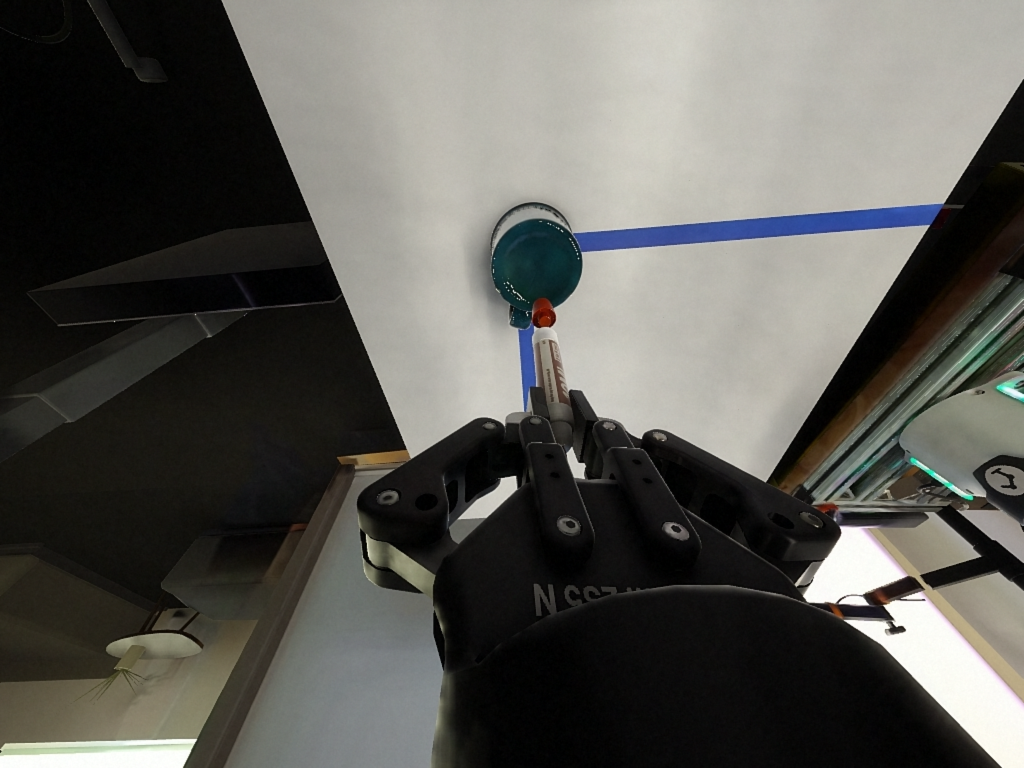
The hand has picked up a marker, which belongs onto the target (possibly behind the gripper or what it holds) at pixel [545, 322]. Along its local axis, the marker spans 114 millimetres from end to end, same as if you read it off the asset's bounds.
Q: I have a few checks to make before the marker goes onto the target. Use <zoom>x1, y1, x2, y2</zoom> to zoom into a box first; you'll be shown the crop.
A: <zoom>490, 280, 590, 380</zoom>
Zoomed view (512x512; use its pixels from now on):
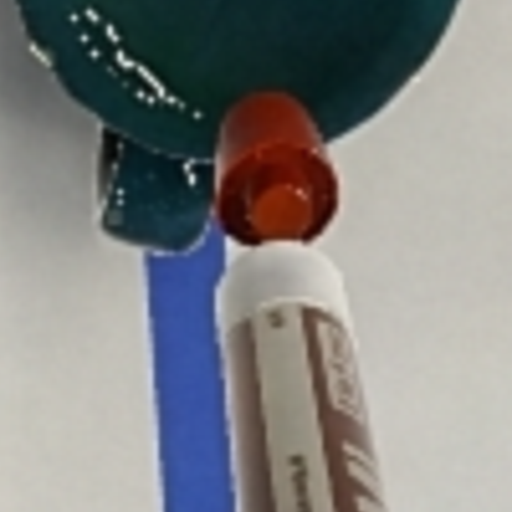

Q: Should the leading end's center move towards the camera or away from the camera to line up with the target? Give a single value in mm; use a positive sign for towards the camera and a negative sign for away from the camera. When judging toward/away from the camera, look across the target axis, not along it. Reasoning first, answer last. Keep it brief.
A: Leading end at (279, 297), target at (281, 215)
Gap along the axis ≈ 16.4 mm
Pushed straight on, it lands at (269, 243)
Its miss has a component of 24.8 px away from the camera
Scale that way ≈ 6.14 px/mm
Offset = 24.8 / 6.14 = 4.0 mm
=> 4.0
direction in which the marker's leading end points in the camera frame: [0.01, -0.60, 0.80]
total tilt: 1°
